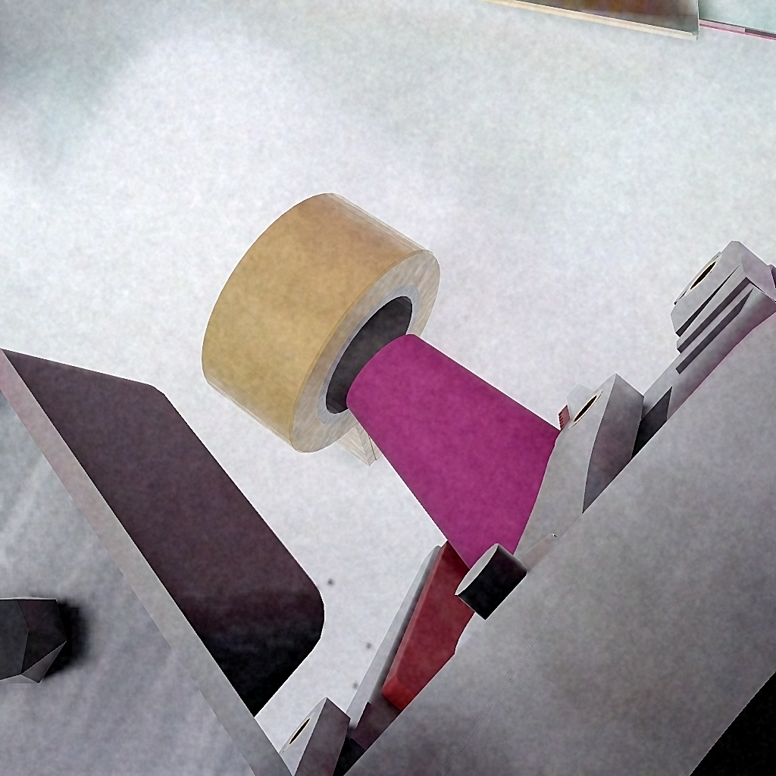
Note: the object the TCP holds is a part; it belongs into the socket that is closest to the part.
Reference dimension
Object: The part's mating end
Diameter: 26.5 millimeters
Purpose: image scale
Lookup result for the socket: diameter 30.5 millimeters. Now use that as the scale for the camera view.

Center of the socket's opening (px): (370, 355)

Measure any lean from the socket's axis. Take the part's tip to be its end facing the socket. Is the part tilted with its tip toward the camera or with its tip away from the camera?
It's tilted 4° with its tip away from the camera.

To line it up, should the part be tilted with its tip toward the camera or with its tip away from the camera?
Tilt it 4° with its tip toward the camera.

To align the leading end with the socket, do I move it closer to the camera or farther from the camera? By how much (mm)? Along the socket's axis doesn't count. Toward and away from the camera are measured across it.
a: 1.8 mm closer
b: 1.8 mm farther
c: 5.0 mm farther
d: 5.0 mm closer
b
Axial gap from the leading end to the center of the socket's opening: 5.1 mm
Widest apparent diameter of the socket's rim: 139 px
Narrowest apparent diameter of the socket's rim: 44 px

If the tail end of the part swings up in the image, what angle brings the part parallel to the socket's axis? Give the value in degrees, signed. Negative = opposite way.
8

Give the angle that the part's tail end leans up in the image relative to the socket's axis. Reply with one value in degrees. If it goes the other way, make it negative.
-8

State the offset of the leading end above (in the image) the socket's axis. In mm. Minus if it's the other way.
-1.4

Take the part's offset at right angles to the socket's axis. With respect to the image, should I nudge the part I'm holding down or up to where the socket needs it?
up
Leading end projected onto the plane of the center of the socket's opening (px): (364, 359)
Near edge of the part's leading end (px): (367, 361)
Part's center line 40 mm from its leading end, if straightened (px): (538, 479)
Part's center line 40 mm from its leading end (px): (520, 499)
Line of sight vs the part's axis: 69°
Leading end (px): (383, 372)
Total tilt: 9°
